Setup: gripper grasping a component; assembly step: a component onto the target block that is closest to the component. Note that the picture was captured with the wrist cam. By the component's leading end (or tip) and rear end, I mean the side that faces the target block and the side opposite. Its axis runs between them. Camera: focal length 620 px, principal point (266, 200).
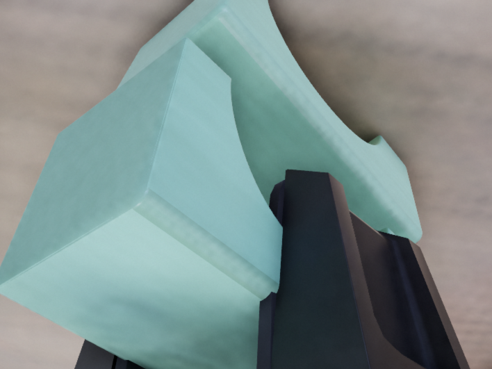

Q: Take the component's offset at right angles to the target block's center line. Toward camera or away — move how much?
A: 2 mm away from the camera.

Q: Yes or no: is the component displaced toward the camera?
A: Yes

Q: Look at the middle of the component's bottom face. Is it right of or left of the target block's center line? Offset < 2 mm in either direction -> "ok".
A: left

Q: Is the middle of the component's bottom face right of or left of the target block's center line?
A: left

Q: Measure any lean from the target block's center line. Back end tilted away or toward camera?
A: away

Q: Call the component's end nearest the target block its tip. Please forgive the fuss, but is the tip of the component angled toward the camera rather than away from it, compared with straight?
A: Yes

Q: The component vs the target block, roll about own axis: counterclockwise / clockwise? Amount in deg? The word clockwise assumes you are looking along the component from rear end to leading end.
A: 0°

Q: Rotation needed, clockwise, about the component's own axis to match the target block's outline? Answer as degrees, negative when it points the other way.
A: 0

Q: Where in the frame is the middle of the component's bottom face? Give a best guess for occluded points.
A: (253, 199)

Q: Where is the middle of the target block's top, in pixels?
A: (273, 178)

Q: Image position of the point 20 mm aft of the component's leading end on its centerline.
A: (241, 296)

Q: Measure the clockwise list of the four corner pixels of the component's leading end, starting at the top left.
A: (57, 132), (186, 31), (420, 256), (295, 306)

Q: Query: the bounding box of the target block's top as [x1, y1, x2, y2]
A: [103, 4, 426, 306]

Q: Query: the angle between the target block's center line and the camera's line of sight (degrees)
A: 32

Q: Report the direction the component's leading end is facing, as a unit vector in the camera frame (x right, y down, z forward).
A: [0.07, -0.74, 0.67]

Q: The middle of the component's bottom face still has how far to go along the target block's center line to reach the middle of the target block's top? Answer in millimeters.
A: 11 mm

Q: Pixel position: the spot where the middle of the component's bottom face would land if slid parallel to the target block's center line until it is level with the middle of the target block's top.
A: (256, 166)
